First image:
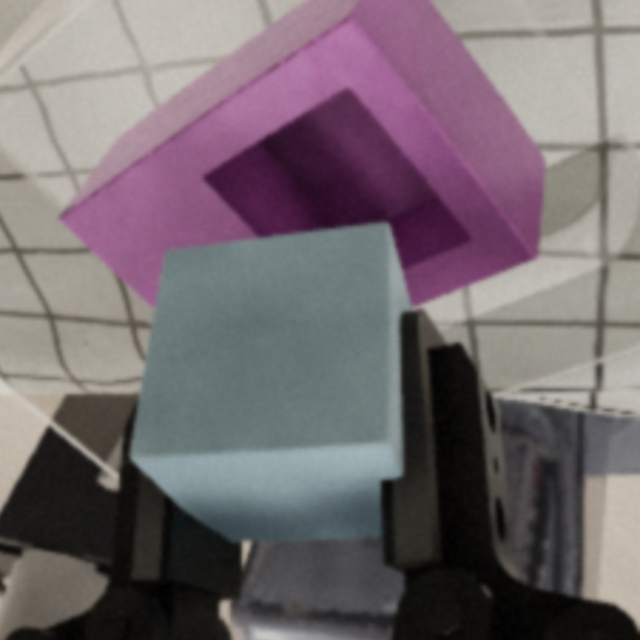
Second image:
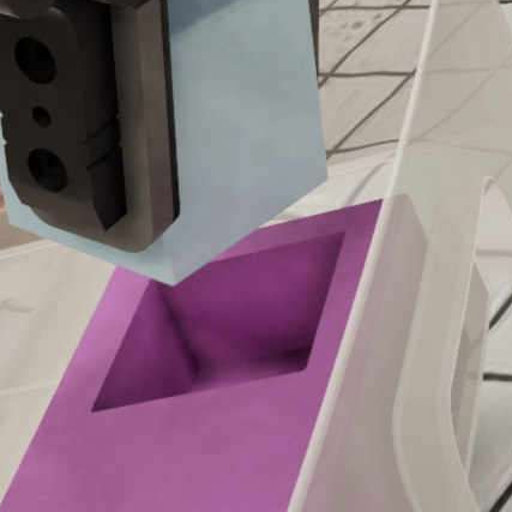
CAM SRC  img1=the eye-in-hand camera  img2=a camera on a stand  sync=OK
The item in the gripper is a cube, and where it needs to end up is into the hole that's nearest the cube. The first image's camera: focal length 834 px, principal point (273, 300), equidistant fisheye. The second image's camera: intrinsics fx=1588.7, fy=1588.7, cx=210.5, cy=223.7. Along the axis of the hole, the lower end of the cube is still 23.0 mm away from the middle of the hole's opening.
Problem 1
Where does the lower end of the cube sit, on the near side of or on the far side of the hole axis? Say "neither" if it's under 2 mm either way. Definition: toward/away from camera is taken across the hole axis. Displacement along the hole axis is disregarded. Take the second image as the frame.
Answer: neither
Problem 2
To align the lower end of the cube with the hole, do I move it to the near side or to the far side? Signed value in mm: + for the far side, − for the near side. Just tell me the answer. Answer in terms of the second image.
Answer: 1.5
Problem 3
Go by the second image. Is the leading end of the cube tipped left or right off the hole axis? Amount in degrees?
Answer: left, 15 deg
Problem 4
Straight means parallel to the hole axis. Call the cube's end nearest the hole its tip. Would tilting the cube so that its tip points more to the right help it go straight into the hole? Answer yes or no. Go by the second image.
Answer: yes
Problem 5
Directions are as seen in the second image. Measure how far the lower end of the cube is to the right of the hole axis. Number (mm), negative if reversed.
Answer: 0.8
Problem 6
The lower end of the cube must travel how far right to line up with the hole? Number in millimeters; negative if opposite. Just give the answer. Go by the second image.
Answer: -0.8
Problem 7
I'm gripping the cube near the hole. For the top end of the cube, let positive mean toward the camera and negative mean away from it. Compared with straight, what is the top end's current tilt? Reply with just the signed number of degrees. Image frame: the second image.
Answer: 5
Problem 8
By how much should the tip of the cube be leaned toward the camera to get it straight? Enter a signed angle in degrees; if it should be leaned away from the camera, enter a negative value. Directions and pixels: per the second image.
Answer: 5°
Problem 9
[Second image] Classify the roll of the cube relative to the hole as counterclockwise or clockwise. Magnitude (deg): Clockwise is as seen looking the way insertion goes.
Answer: clockwise, 28 deg
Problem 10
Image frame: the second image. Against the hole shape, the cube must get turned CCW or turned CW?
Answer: CCW
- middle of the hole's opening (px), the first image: (334, 206)
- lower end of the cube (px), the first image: (302, 301)
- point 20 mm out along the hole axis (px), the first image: (305, 280)
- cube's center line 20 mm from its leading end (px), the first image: (295, 409)
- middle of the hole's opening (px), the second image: (221, 319)
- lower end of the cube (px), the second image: (168, 203)
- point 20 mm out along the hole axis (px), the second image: (170, 217)
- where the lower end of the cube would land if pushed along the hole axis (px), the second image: (228, 320)
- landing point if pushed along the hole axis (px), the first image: (335, 214)
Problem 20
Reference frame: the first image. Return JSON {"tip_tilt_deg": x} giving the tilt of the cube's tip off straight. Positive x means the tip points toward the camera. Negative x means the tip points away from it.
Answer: {"tip_tilt_deg": 7}
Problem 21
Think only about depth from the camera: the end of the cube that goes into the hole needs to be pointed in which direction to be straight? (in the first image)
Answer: Away from the camera
